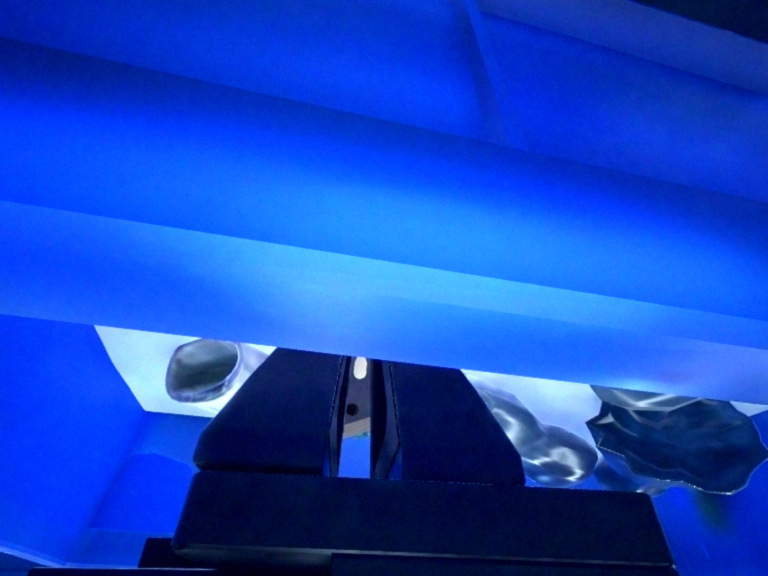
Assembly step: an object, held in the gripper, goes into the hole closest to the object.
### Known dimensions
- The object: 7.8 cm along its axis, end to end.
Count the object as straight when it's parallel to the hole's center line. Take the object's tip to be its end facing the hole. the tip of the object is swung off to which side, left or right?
right

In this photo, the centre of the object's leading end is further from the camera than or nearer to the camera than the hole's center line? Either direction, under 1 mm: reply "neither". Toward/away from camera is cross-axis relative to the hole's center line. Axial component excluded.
further

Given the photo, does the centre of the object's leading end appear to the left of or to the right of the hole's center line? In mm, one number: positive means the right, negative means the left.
-1.4
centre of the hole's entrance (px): [352, 409]
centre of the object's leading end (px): [359, 377]
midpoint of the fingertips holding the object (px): [367, 264]
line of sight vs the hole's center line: 23.6 degrees
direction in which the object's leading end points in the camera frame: [-0.09, 0.66, 0.75]
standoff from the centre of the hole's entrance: 27.6 mm
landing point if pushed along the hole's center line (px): [350, 405]
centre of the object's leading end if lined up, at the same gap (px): [361, 381]
